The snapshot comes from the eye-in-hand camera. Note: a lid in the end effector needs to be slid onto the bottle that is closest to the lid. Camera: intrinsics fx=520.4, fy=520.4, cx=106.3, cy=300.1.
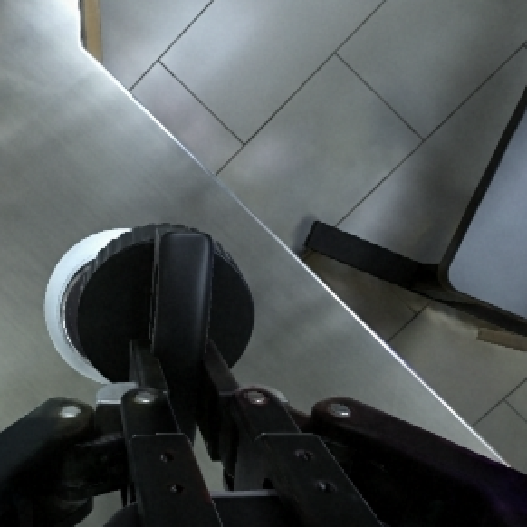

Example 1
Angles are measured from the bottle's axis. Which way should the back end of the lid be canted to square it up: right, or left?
It should be canted left.

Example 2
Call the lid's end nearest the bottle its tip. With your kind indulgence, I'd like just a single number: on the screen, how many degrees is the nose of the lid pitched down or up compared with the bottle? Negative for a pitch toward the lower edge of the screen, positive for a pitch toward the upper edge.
+18°

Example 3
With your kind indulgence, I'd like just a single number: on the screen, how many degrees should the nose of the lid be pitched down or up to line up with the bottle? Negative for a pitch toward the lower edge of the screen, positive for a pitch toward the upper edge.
-18°

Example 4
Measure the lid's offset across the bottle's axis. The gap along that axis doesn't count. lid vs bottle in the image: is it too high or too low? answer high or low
high

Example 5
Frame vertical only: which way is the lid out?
Toward the top

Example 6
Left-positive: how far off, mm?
-19.6 mm

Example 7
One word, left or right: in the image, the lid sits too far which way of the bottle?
right
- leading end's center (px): [160, 302]
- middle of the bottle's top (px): [118, 316]
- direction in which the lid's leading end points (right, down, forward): [0.02, -0.40, 0.91]

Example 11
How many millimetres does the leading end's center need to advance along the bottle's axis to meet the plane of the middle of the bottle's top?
Unclear when looking along the axis: roughly 20 to 47 mm. A look from the side would help.
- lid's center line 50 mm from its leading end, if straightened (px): [165, 317]
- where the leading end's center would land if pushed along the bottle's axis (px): [158, 294]
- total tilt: 19 degrees
